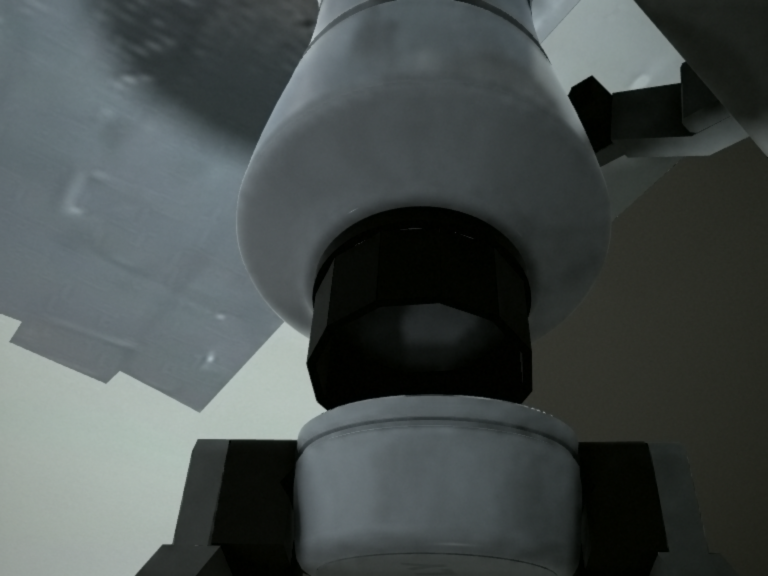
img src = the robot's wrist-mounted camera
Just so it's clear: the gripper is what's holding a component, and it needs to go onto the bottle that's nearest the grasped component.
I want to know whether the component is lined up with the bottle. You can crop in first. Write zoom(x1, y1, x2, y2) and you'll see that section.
zoom(280, 126, 730, 576)
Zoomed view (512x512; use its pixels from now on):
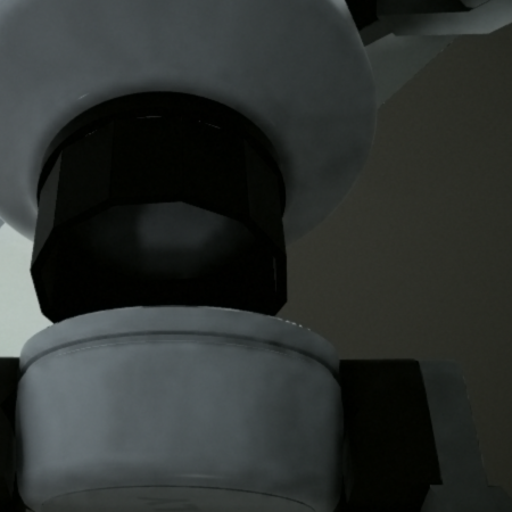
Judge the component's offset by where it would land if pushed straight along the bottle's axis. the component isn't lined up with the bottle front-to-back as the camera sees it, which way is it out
back, away from the camera
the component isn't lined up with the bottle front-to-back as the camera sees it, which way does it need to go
forward, toward the camera
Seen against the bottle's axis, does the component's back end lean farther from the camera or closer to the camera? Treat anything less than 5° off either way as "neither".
farther
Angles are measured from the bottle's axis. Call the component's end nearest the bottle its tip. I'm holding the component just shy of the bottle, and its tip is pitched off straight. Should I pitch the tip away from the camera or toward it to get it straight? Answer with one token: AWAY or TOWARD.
AWAY
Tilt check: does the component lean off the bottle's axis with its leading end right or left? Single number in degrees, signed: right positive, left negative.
+0.4
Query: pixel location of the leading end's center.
[178, 361]
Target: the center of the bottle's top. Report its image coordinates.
[159, 285]
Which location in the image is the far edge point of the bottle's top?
[159, 364]
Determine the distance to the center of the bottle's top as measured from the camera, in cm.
13.5 cm
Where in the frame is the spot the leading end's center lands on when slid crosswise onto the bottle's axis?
[158, 347]
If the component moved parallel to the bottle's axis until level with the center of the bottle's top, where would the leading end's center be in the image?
[177, 299]
